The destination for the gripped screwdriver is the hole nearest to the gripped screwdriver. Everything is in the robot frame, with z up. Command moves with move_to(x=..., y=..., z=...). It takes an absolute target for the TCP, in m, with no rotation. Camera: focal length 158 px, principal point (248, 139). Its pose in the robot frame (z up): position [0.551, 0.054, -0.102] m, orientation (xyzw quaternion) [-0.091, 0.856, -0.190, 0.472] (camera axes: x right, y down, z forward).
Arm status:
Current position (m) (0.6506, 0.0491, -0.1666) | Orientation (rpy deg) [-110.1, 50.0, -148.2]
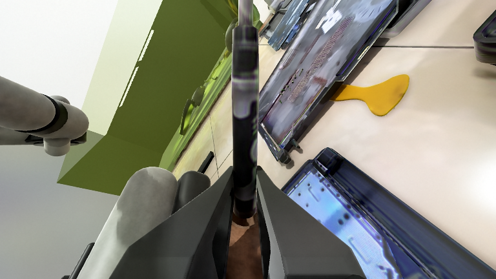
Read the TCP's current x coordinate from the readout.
0.6506
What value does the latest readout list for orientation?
[-110.1, 50.0, -148.2]
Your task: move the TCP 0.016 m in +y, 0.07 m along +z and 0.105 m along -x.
move_to(x=0.5456, y=0.0651, z=-0.0966)
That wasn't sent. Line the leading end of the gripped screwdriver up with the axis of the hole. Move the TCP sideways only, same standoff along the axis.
move_to(x=0.6535, y=0.0472, z=-0.1681)
